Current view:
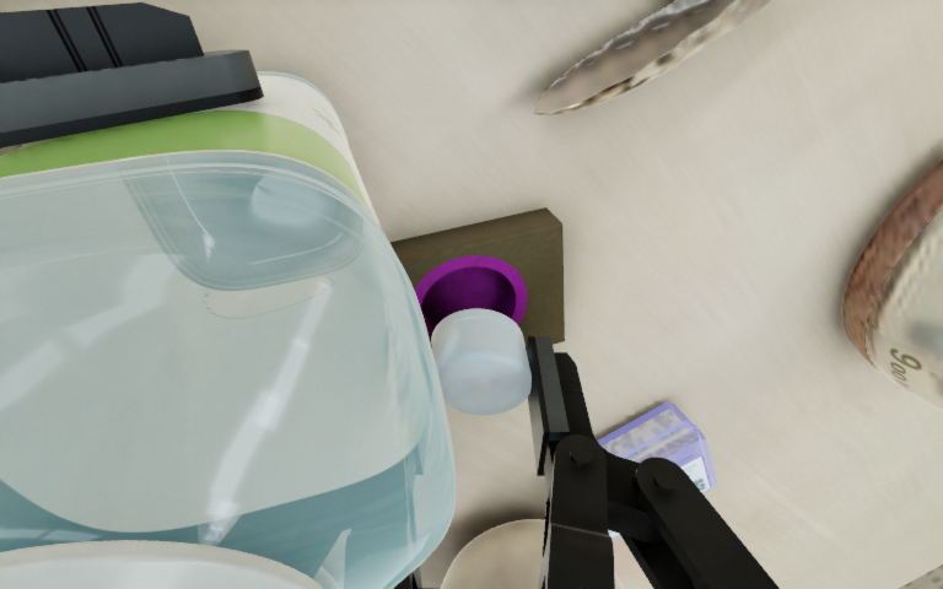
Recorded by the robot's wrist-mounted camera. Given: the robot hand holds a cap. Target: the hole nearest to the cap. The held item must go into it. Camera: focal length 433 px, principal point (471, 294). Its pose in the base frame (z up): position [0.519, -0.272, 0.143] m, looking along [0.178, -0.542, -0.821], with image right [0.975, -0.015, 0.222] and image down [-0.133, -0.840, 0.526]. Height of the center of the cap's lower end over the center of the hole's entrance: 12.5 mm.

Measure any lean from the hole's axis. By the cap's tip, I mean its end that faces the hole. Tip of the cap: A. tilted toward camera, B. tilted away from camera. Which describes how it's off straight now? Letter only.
A

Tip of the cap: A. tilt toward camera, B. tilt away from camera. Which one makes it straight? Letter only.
B

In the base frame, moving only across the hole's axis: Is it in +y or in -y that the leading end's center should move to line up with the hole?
+y

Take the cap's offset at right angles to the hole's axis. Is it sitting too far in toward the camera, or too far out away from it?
Too far out away from it

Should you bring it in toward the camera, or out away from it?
In toward the camera

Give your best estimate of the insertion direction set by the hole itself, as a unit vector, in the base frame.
[0.00, 0.00, -1.00]

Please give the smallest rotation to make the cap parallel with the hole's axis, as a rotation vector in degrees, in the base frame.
[-7, 14, 0]

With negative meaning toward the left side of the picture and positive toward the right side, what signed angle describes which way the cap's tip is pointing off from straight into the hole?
+15°

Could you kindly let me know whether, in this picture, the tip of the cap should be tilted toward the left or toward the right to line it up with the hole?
The tip should be tilted toward the left.

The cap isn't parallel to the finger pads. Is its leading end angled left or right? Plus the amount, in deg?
0 degrees

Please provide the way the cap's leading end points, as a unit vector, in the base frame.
[0.24, 0.13, -0.96]

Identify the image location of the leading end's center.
(477, 342)

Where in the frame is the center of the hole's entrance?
(469, 308)

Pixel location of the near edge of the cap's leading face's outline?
(463, 309)

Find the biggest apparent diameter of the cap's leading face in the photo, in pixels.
92 px

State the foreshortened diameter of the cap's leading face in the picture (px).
64 px

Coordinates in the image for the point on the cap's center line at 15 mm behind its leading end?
(477, 376)

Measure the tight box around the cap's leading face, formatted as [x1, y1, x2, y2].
[431, 308, 523, 371]

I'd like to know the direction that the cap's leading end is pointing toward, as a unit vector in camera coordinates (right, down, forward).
[0.02, -0.65, 0.76]

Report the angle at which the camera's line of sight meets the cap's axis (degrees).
47 degrees

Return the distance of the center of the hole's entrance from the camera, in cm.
15.8 cm

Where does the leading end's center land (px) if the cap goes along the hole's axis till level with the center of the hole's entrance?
(469, 321)
